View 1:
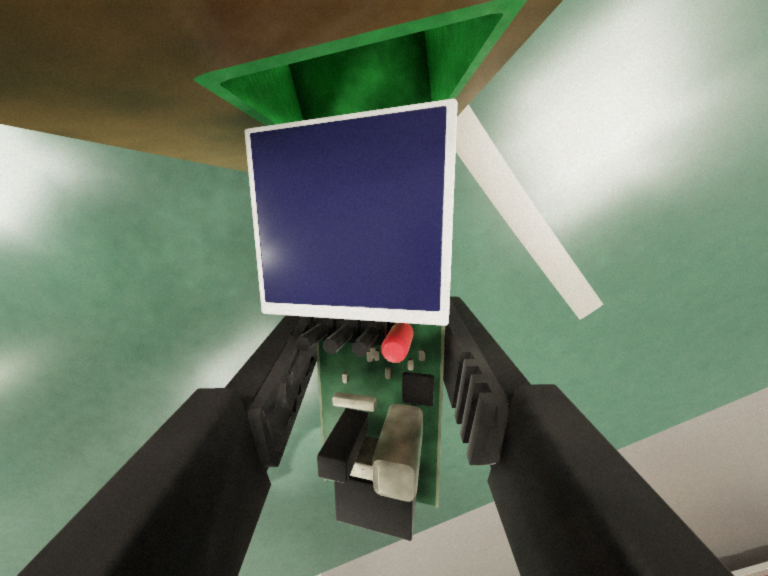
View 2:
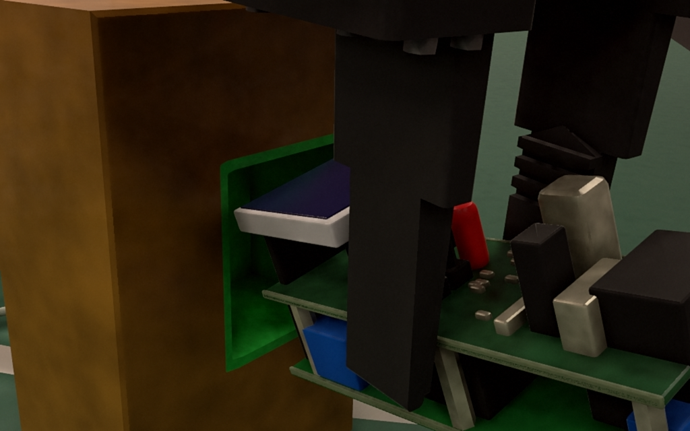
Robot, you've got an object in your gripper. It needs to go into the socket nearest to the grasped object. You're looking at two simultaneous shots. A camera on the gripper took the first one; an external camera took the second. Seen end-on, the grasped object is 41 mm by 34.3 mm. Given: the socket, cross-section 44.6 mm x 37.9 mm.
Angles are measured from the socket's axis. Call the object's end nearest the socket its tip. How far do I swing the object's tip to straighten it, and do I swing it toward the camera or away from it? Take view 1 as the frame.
11.4°, toward the camera
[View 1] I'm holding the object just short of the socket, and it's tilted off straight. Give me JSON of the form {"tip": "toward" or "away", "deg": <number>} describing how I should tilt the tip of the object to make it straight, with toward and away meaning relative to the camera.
{"tip": "toward", "deg": 11.4}
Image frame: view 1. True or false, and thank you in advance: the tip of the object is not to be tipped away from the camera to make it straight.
True
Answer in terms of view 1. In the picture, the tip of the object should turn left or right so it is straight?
left
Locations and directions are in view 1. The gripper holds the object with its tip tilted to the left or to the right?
The tip is tilted to the right.
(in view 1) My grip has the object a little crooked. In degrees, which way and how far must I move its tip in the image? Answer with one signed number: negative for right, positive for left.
10.4°
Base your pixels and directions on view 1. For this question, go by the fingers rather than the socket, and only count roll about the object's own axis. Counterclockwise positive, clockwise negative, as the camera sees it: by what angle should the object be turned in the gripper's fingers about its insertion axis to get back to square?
-13.7°
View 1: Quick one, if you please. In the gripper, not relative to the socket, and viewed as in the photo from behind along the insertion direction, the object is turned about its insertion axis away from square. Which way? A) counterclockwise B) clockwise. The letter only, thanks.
A
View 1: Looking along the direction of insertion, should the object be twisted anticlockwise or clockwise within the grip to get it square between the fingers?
clockwise
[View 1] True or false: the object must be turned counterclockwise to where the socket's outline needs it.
False
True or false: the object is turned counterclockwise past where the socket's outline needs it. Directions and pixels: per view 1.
True
